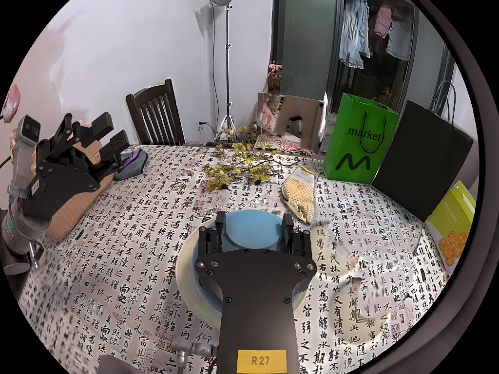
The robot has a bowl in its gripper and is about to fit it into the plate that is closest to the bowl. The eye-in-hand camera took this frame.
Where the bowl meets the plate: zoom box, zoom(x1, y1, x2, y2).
zoom(130, 74, 430, 374)
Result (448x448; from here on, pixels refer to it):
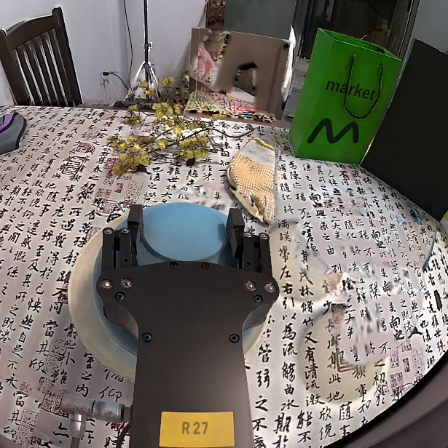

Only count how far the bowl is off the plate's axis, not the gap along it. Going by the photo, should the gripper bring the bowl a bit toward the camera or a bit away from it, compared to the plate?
A bit away from the camera, 10.2 mm.

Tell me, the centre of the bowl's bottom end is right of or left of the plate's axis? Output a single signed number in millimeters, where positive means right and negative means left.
9.1

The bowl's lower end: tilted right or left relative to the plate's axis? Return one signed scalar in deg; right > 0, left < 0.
-1

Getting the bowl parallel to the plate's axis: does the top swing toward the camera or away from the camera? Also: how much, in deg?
toward, 11°

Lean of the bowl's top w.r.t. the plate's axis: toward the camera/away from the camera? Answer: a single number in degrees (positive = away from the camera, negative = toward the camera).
11
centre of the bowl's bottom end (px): [179, 286]
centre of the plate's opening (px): [169, 283]
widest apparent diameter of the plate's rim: 198 px
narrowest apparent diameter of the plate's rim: 177 px
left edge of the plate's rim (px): [72, 275]
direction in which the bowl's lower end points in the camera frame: [-0.05, 0.85, 0.52]
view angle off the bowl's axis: 33°
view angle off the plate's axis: 23°

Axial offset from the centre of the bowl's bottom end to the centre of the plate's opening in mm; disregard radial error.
Can't tell exactly from this far: roughly 6 to 34 mm. A closer look would settle it.
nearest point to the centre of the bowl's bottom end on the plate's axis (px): [169, 276]
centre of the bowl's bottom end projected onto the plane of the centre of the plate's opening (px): [178, 293]
